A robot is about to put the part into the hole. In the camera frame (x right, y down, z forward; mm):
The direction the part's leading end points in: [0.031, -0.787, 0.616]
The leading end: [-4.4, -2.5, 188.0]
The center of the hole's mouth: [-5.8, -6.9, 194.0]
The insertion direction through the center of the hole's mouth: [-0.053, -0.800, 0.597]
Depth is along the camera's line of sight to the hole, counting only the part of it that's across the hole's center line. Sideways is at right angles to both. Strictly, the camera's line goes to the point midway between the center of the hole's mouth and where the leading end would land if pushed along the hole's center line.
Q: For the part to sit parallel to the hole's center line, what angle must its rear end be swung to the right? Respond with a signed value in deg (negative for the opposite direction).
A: 5

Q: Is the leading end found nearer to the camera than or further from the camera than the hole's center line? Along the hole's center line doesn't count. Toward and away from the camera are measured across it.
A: nearer

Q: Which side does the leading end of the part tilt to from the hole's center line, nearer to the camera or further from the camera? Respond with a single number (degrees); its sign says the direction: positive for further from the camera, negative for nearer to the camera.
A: 1

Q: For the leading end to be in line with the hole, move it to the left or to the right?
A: left
